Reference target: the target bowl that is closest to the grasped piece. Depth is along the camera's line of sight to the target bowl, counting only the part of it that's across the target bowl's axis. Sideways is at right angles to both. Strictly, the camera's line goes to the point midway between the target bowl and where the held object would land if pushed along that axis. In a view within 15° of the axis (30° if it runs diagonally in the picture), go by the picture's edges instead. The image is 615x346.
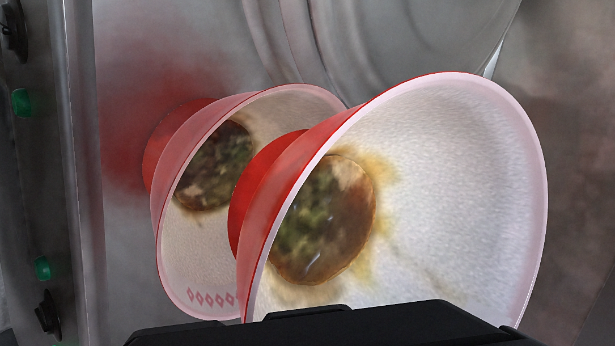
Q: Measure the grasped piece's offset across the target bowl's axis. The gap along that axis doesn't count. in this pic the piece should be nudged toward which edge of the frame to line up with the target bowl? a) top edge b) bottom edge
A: b

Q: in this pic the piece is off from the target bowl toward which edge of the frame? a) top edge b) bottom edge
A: a

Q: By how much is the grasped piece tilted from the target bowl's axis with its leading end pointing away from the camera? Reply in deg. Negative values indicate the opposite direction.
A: 16

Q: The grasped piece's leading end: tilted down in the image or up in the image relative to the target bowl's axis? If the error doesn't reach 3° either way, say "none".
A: none

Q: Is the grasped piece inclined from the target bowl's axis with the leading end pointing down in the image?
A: Yes

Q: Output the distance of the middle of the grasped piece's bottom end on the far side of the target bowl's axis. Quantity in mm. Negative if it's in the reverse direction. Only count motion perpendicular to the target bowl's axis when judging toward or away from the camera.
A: -13.3

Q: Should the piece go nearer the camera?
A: No
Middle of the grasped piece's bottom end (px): (303, 210)
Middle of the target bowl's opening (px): (275, 208)
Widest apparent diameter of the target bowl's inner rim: 253 px
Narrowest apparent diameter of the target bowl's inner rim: 159 px
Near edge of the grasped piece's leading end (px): (243, 170)
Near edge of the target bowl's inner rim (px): (193, 155)
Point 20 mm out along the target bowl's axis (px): (295, 222)
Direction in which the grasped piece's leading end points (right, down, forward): [-0.50, -0.19, 0.84]
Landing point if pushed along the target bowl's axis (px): (272, 190)
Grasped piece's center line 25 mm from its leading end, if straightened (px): (332, 229)
